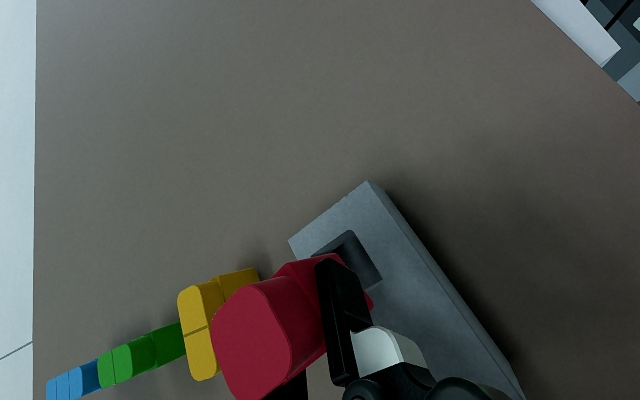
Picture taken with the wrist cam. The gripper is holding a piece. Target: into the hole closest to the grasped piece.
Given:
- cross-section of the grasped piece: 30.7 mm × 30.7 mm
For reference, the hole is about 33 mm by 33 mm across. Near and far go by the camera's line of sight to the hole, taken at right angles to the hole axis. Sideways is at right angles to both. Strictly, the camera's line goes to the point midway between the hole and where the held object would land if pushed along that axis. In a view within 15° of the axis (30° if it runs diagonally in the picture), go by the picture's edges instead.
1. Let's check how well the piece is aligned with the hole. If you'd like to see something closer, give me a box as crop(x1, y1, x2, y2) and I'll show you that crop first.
crop(200, 130, 470, 400)
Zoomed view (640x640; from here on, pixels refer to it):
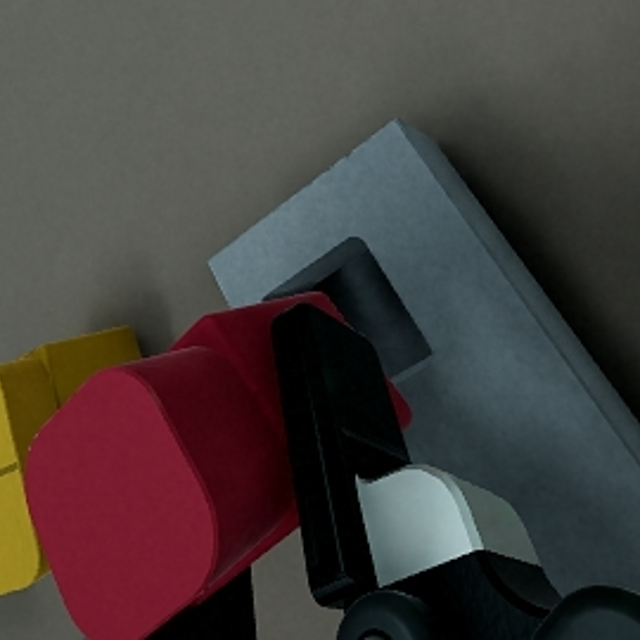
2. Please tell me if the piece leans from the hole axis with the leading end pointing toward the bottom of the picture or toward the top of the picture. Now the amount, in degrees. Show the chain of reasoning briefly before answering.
Leading end at (313, 393)
50 mm back along its center line: (140, 489)
If it were straight, that would be at (144, 497)
The difference has a component of 9.5 px toward the top of the picture
At about 8.77 px/mm, that's 9.5 / 8.77 = 1.1 mm
Its rear end leans asin(1.1 / 50) = 1° that way, so its leading end points toward the bottom of the picture
=> down, 1°
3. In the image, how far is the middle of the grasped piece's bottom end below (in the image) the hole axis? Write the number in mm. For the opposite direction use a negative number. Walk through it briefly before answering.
Leading end at (313, 393), hole at (339, 328)
Gap along the axis ≈ 19.4 mm
Pushed straight in, it lands at (348, 372)
Its miss has a component of 43.1 px toward the bottom of the picture
Scale that way ≈ 4.52 px/mm
Offset = 43.1 / 4.52 = 9.5 mm
=> +9.5
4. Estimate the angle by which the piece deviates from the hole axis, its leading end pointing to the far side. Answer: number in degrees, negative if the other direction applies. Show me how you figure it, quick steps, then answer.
If it were straight, the piece would be seen about 29° from end-on
It's seen about 29° from end-on
Its rear end leans 29 - 29 = 0°
=> 0
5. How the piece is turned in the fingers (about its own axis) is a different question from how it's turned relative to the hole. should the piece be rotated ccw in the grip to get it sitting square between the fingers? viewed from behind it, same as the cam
no
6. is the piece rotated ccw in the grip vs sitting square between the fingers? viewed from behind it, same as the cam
yes
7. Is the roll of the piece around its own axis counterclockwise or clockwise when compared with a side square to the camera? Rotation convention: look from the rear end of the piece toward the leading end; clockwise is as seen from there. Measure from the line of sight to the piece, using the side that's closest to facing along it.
counterclockwise
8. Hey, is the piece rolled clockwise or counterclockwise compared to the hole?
counterclockwise
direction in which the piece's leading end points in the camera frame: [0.47, 0.12, 0.87]
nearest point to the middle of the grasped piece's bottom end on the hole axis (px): (304, 342)
